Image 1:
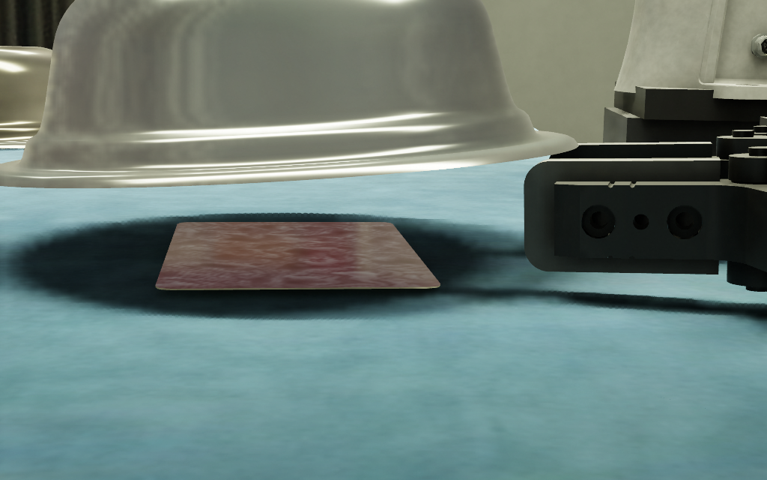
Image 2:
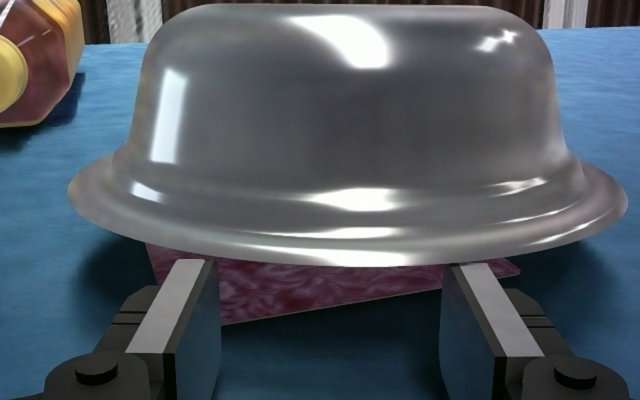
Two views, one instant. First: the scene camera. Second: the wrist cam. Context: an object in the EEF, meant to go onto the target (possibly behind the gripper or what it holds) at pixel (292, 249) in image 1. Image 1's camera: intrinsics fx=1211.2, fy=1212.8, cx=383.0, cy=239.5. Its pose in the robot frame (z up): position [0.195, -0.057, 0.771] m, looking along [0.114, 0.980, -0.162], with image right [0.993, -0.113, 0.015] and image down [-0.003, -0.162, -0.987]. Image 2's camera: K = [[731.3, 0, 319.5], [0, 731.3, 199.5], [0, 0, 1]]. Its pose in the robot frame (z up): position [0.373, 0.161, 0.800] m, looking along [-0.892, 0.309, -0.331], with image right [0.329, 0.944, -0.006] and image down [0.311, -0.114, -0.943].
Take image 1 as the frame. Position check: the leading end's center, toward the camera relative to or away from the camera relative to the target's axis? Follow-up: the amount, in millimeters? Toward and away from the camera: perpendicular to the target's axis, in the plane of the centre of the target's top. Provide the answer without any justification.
away, 6.7 mm

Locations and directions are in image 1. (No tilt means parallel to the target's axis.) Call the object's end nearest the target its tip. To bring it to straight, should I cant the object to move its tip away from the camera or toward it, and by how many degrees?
Tip away from the camera, 2°

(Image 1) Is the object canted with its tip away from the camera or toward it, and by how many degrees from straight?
Tip toward the camera, 2°

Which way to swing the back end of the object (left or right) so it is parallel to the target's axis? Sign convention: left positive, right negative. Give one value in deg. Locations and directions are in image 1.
-4
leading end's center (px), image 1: [283, 157]
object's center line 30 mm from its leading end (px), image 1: [275, 27]
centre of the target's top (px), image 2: [322, 253]
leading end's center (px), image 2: [344, 174]
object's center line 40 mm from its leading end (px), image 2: [346, 15]
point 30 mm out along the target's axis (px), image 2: [321, 143]
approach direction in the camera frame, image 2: [0.01, 0.94, 0.33]
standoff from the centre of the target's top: 20.6 mm
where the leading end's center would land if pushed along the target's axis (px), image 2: [343, 247]
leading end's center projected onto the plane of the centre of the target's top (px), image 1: [283, 244]

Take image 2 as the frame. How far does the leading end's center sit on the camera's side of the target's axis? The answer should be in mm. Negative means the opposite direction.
-4.1

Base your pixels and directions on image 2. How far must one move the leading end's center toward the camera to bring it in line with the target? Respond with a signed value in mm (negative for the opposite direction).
4.1
